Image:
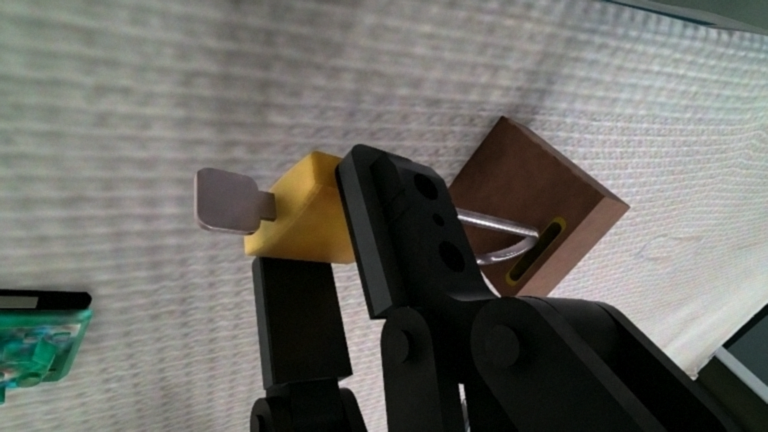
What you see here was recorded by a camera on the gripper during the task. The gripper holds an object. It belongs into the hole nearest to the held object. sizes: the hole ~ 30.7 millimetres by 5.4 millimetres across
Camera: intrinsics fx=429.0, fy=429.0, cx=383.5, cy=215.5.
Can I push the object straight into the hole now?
No. Twist the object 23° counterclockwise, as seen from its tail end. Then push it straight in.
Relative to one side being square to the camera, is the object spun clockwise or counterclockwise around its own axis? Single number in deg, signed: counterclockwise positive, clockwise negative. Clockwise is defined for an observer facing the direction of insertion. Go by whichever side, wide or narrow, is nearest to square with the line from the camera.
32
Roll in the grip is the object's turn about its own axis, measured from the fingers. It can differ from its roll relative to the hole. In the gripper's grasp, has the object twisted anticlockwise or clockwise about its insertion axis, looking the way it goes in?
Clockwise
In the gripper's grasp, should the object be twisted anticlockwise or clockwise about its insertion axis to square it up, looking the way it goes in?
Anticlockwise
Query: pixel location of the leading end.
(521, 249)
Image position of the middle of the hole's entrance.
(534, 252)
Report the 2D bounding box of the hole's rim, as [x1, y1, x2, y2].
[509, 222, 561, 280]
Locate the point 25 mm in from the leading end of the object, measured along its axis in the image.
(482, 243)
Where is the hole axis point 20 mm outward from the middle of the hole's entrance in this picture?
(504, 246)
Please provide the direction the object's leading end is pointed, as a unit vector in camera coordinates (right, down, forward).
[0.76, 0.15, 0.63]
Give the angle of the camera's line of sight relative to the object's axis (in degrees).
33
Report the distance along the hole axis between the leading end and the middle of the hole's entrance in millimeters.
9.1 mm
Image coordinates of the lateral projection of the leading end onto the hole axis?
(521, 250)
